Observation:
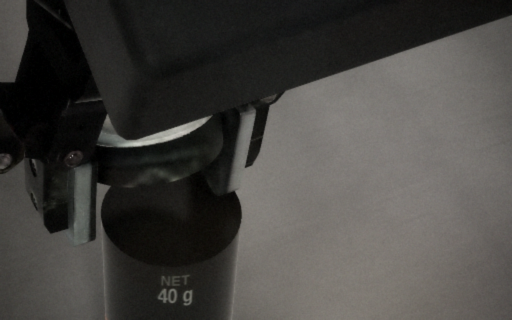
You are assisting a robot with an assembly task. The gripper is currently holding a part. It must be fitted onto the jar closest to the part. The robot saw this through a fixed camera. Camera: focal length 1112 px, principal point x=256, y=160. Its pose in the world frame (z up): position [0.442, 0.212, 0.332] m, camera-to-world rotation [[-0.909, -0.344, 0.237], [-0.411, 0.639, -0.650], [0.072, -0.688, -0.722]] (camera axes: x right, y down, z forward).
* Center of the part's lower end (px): x=148, y=147
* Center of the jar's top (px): x=171, y=211
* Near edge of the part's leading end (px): x=143, y=186
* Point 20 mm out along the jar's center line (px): x=172, y=163
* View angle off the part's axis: 61 deg
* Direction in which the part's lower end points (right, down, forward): [0.09, 0.86, 0.50]
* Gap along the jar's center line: 25.9 mm
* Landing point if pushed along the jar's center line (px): x=148, y=210

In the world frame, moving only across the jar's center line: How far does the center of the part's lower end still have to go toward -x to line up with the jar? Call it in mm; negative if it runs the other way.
6.0

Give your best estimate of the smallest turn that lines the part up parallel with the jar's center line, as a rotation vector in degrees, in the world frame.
[-11, -15, 0]

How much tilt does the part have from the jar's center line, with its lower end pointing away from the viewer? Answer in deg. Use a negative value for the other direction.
-17

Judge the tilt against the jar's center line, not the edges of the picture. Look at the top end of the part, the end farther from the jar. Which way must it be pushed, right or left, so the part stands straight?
Right

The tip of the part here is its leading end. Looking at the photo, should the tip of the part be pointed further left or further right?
It should be pointed further left.

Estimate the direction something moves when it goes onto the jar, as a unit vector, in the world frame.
[0.00, 0.00, -1.00]
